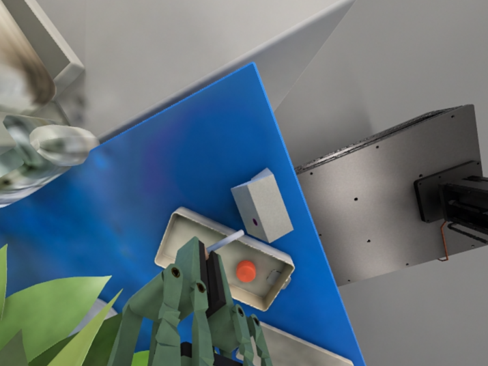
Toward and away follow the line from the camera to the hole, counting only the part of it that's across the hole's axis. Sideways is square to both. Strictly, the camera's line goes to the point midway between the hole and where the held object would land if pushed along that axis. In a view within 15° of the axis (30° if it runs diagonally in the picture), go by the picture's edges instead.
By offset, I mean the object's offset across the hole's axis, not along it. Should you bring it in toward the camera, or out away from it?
In toward the camera
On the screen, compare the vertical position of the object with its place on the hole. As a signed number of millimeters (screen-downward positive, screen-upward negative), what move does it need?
-3.4 mm
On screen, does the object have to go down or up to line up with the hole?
Up
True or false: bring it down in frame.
False
